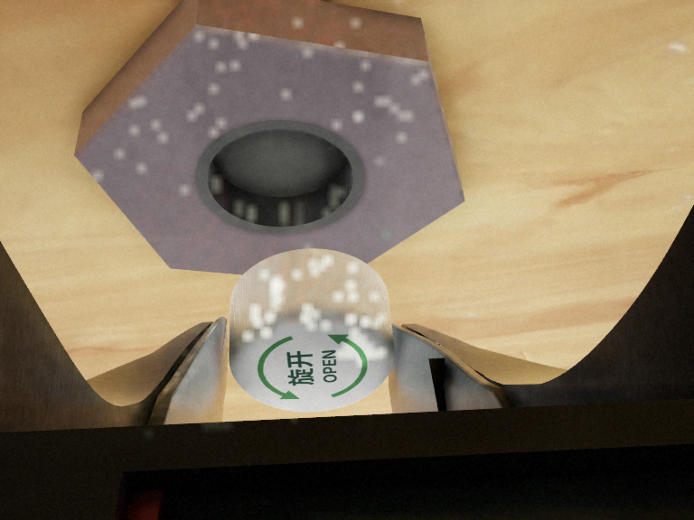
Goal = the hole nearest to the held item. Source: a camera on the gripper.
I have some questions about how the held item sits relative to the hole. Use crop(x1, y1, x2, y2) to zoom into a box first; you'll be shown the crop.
crop(110, 90, 490, 470)
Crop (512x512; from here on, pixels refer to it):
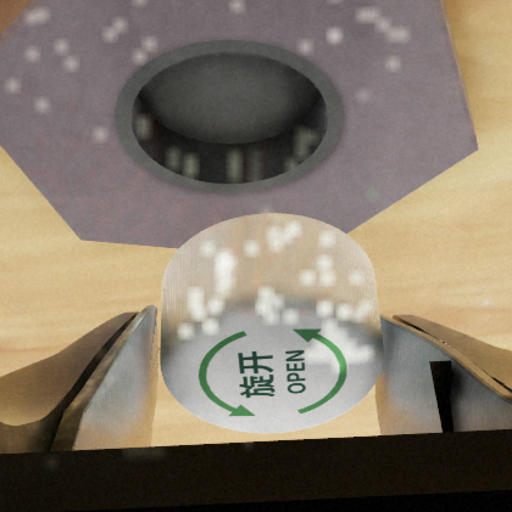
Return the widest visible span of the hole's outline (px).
197 px
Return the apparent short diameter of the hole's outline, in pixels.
130 px
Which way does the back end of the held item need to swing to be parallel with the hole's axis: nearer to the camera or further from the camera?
further
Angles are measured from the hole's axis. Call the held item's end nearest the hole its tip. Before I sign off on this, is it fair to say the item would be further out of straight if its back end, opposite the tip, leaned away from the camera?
No
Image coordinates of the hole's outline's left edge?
x=131, y=125
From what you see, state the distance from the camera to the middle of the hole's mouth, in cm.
17.0 cm
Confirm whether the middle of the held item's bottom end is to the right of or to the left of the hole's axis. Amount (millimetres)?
right, 5 mm
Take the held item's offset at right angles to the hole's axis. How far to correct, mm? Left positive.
5 mm
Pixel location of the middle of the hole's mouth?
x=230, y=123
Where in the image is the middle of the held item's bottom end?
x=269, y=289
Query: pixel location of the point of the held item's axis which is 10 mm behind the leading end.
x=271, y=344
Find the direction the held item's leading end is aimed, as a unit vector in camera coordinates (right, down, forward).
[-0.07, -0.70, 0.71]
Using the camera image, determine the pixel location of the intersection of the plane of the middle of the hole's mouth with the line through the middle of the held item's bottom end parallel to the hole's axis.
x=262, y=120
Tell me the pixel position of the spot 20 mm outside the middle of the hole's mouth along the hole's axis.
x=231, y=223
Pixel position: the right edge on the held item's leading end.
x=375, y=286
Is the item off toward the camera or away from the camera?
toward the camera
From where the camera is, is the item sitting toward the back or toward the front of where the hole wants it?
front
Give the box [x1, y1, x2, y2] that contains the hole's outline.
[131, 52, 327, 183]
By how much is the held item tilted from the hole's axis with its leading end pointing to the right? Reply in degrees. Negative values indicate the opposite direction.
0
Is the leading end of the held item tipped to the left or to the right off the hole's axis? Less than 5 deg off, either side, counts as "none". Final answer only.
none
